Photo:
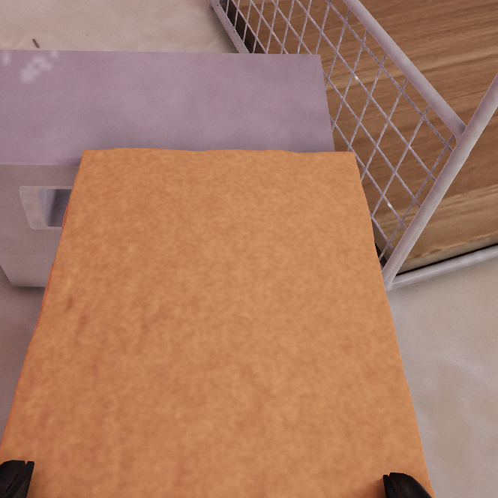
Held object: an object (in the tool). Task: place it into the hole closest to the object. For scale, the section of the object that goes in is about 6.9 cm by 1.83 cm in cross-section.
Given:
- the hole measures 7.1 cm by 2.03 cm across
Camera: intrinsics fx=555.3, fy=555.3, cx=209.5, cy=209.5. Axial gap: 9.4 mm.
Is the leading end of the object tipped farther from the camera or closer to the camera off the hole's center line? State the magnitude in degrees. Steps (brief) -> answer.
If it were straight, the object would be seen about 49° from end-on
It's seen about 43° from end-on
Its tail end leans 49 - 43 = 6° closer to the camera, so its leading end points farther from the camera
So: 6° farther
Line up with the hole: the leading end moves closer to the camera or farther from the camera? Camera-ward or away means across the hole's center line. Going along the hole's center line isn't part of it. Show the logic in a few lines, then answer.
Leading end at (213,173), hole at (154,210)
Gap along the axis ≈ 9.4 mm
Pushed straight in, it lands at (214,146)
Its miss has a component of 67.1 px closer to the camera
Scale that way ≈ 2.23 px/mm
Offset = 67.1 / 2.23 = 30.1 mm
So: Farther
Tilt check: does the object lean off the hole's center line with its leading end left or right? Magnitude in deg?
1° right
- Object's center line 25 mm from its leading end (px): (211,249)
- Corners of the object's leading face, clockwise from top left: (76,143), (354,149), (341,201), (88,195)
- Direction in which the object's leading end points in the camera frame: [0.03, -0.73, 0.68]
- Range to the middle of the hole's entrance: 17.2 cm
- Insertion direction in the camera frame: [0.02, -0.80, 0.60]
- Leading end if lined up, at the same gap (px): (151,235)
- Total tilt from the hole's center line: 6°
